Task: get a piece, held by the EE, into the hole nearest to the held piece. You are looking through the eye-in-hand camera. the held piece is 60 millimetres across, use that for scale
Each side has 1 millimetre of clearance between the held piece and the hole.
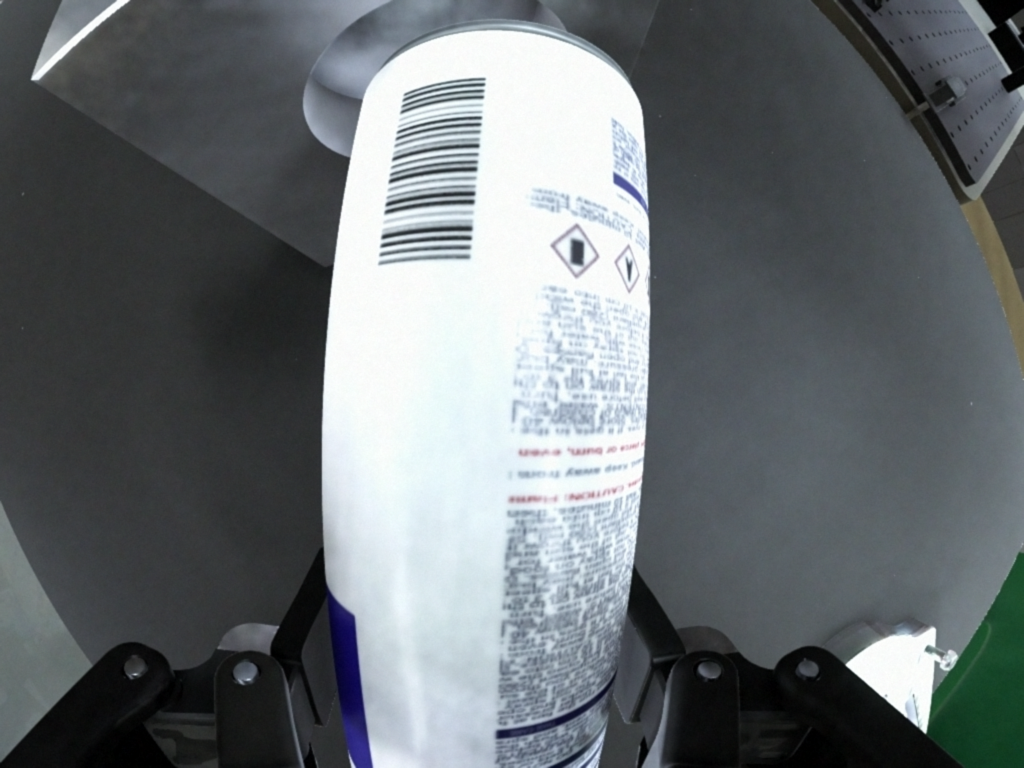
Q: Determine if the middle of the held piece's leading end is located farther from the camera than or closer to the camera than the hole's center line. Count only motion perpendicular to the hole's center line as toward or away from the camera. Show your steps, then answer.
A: Leading end at (502, 109), hole at (441, 89)
Gap along the axis ≈ 9.9 mm
Pushed straight in, it lands at (490, 78)
Its miss has a component of 4.7 px farther from the camera
Scale that way ≈ 2.56 px/mm
Offset = 4.7 / 2.56 = 1.8 mm
Final answer: farther
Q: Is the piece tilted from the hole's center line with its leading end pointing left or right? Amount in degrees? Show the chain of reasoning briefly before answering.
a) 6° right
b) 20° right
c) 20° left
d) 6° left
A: Leading end at (502, 109)
50 mm back along its center line: (488, 329)
If it were straight, that would be at (576, 319)
The difference has a component of 87.1 px left
At about 5.21 px/mm, that's 87.1 / 5.21 = 16.7 mm
Its back end leans asin(16.7 / 50) = 20° that way, so its leading end points right
Final answer: b
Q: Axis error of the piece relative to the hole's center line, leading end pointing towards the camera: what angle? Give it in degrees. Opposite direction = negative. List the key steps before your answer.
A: If it were straight, the piece would be seen about 56° from end-on
It's seen about 54° from end-on
Its back end leans 56 - 54 = 2° closer to the camera, so its leading end points farther from the camera
Final answer: -2
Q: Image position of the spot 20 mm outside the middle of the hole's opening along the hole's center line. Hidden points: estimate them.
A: (463, 157)
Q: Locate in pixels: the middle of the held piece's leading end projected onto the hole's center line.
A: (451, 121)
